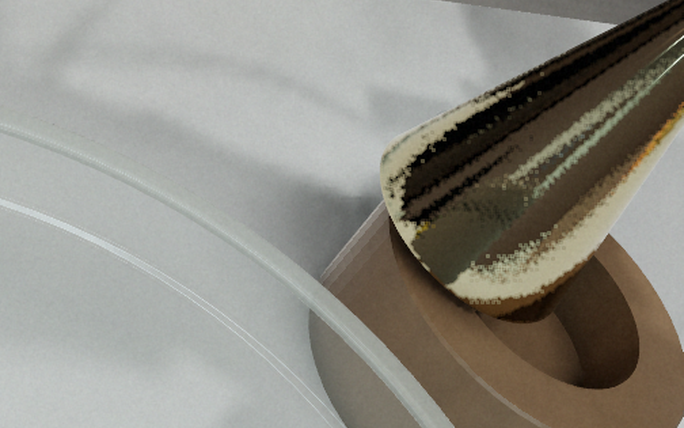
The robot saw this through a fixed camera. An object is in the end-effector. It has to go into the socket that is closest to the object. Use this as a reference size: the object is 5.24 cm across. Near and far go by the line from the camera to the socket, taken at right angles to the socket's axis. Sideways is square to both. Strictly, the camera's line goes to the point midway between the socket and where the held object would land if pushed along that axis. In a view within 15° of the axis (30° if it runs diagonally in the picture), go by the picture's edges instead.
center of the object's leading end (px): (472, 223)
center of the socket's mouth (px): (544, 287)
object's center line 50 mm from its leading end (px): (646, 75)
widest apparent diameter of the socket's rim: 240 px
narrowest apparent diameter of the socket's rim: 127 px
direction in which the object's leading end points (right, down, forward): [-0.52, 0.55, 0.65]
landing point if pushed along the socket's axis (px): (464, 231)
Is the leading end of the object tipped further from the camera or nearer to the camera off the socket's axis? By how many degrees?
nearer, 2°
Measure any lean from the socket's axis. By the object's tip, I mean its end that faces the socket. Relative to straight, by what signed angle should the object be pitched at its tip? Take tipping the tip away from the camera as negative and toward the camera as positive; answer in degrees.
-2°
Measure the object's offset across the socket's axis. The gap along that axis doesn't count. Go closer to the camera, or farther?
Farther.
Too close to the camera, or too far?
Too close.
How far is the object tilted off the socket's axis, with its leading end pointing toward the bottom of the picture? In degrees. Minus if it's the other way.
-5
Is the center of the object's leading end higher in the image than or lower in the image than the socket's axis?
higher
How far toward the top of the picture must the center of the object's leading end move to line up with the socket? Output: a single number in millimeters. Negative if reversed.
-21.4
